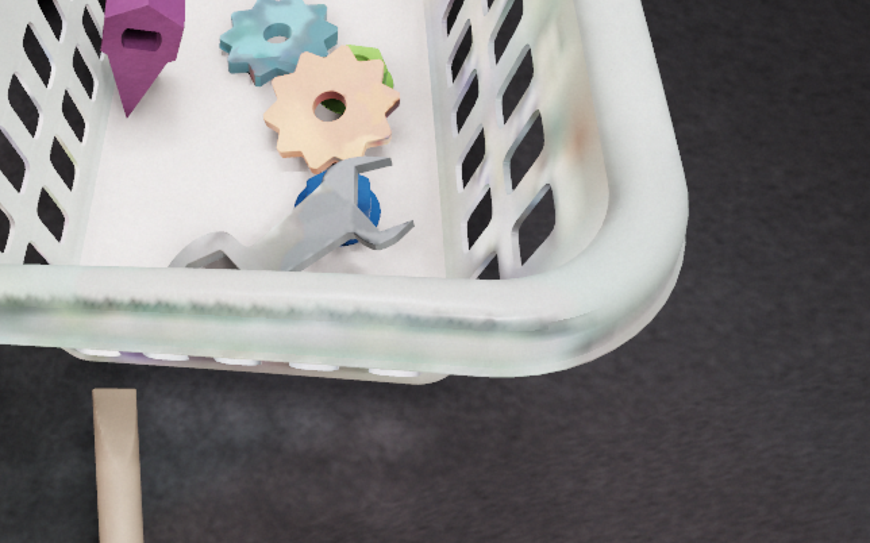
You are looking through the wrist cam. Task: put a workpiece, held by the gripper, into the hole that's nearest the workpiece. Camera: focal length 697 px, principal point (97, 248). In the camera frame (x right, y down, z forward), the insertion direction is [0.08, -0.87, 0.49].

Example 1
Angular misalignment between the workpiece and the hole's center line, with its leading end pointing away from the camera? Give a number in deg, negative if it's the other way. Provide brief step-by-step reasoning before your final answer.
If it were straight, the workpiece would be seen about 72° from end-on
It's seen about 70° from end-on
Its tail end leans 72 - 70 = 2° closer to the camera, so its leading end points farther from the camera
Answer: 2
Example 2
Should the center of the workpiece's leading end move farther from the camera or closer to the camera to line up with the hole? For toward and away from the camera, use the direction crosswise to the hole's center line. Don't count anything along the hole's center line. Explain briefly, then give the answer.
Leading end at (114, 389), hole at (141, 40)
Gap along the axis ≈ 149.7 mm
Pushed straight in, it lands at (140, 36)
Its miss has a component of 3.6 px closer to the camera
Scale that way ≈ 1.83 px/mm
Offset = 3.6 / 1.83 = 2.0 mm
Answer: farther
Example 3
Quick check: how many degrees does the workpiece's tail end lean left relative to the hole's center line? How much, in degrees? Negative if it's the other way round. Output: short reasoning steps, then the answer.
Leading end at (114, 389)
30 mm back along its center line: (119, 490)
If it were straight, that would be at (106, 491)
The difference has a component of 12.5 px right
At about 3.53 px/mm, that's 12.5 / 3.53 = 3.5 mm
Its tail end leans asin(3.5 / 30) = 7° that way, so its leading end points left
Answer: -7
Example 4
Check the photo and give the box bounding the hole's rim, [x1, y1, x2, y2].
[121, 28, 161, 51]
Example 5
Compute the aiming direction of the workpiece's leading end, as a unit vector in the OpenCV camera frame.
[-0.03, -0.85, 0.53]
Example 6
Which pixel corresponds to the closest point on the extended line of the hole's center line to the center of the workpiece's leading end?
(115, 391)
